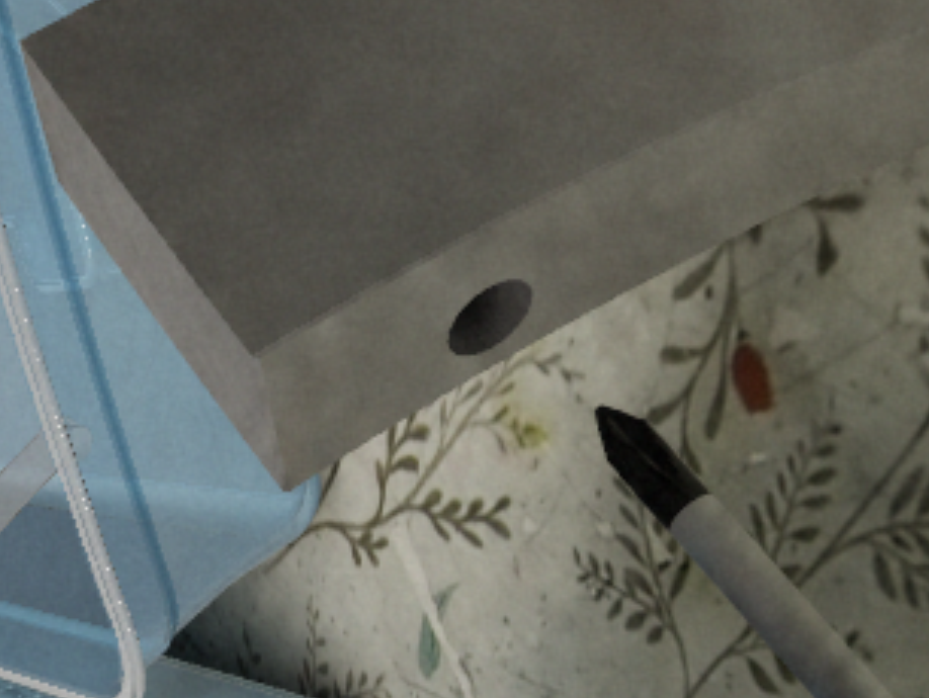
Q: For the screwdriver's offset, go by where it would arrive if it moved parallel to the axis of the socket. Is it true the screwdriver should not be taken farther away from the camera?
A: No

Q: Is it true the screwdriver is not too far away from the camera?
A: Yes

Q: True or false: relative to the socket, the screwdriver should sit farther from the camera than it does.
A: True
